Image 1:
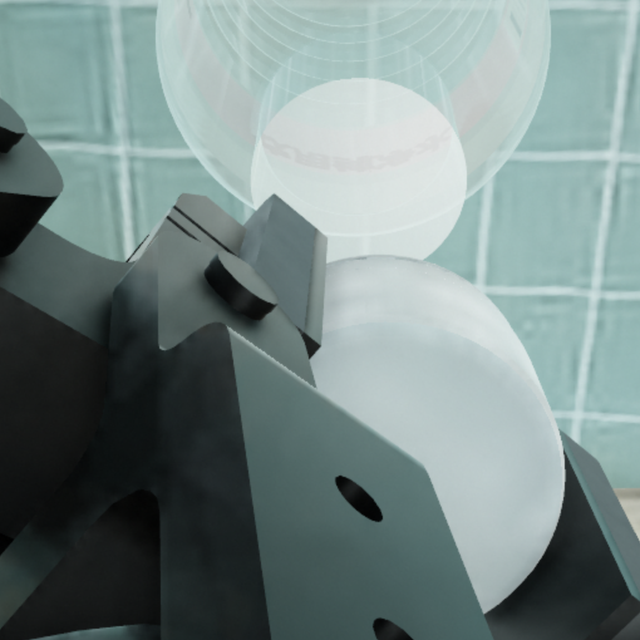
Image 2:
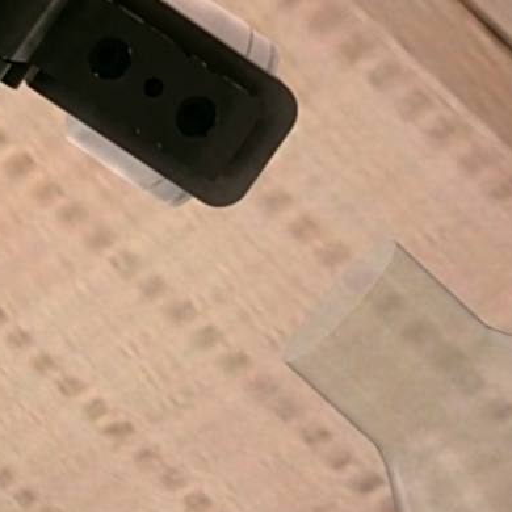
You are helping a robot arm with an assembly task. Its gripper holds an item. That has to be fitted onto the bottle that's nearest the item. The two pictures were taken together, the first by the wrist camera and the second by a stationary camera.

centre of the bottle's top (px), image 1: (358, 183)
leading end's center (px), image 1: (377, 400)
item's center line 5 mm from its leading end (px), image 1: (379, 418)
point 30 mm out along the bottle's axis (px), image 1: (363, 297)
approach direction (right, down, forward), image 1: [0.00, -0.47, 0.88]
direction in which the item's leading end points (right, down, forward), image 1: [-0.01, -0.30, 0.96]
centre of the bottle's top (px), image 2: (338, 300)
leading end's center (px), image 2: (223, 126)
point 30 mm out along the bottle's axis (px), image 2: (200, 173)
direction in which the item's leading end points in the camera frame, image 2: [0.82, 0.54, 0.21]
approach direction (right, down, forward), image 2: [0.73, 0.67, 0.11]
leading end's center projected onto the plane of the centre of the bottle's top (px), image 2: (365, 258)
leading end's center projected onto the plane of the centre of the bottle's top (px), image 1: (370, 266)

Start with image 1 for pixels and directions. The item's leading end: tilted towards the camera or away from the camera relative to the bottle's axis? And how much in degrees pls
11° away

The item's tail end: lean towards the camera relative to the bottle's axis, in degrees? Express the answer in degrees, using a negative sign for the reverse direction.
+11

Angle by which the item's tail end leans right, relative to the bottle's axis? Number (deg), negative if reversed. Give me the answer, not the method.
+1

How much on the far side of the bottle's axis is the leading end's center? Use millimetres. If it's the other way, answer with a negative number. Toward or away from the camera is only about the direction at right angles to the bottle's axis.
+11.1

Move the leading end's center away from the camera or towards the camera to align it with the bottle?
towards

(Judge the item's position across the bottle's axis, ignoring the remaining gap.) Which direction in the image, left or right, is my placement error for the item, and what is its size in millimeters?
Right, 0.9 mm

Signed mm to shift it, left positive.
0.9 mm
